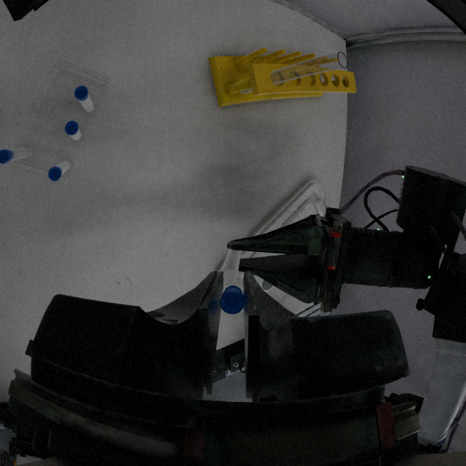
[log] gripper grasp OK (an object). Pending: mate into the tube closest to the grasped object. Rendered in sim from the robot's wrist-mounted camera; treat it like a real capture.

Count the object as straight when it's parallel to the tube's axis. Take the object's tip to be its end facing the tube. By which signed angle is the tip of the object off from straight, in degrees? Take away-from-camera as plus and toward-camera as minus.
+8°

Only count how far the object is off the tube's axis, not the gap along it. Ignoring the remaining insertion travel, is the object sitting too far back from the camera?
Yes.

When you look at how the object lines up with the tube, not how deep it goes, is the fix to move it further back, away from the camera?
No

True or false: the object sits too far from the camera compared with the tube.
True

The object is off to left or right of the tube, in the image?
Right

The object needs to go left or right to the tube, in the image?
Left
